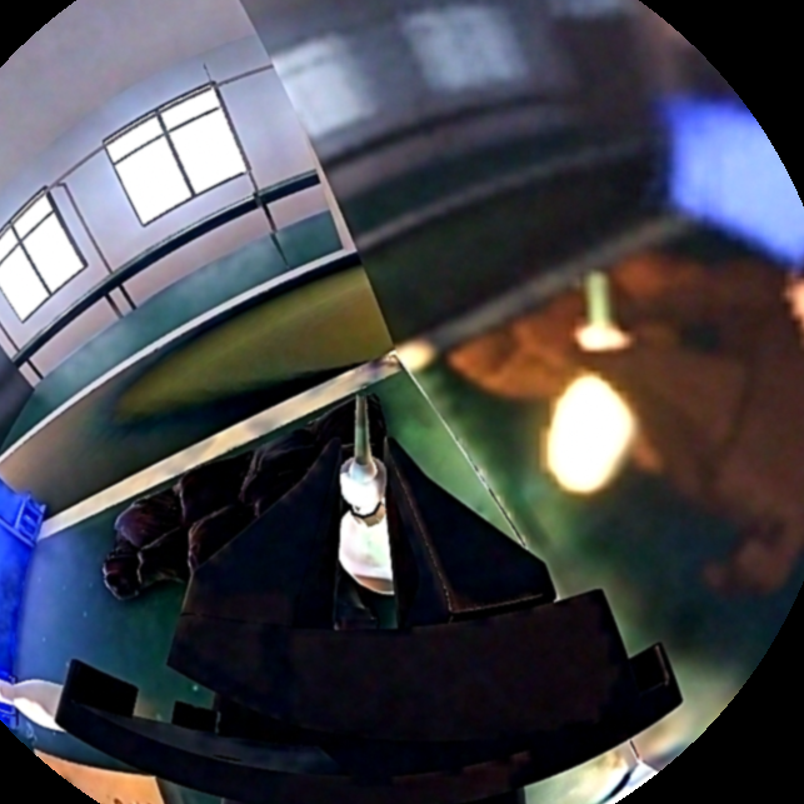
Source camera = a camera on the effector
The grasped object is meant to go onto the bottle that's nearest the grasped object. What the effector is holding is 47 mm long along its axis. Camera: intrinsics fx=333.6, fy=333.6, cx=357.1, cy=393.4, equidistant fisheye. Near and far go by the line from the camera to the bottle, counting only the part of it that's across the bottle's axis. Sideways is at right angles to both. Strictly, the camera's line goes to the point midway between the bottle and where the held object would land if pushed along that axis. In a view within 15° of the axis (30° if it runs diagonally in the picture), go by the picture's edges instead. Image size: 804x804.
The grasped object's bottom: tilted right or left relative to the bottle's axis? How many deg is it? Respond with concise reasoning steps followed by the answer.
Bottom at [363, 488]
30 mm back along its center line: [362, 435]
If it were straight, that would be at [336, 437]
The difference has a component of 23.6 px right
At about 3.47 px/mm, that's 23.6 / 3.47 = 6.8 mm
Its top leans asin(6.8 / 30) = 13° that way, so its bottom points left
Final answer: left, 13°

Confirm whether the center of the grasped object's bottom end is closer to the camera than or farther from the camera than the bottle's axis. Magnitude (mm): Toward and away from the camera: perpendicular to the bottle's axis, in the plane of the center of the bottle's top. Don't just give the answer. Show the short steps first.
Bottom at [363, 488], bottle at [364, 503]
Gap along the axis ≈ 2.3 mm
Pushed straight on, it lands at [365, 491]
Its miss has a component of 10.1 px farther from the camera
Scale that way ≈ 2.34 px/mm
Offset = 10.1 / 2.34 = 4.3 mm
Final answer: farther, 4.3 mm

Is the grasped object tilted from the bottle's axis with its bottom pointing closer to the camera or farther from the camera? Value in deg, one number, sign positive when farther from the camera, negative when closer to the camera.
6
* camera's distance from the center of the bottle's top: 12.0 cm
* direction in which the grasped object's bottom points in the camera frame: [0.03, 0.72, 0.69]
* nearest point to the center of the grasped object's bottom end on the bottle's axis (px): [362, 500]
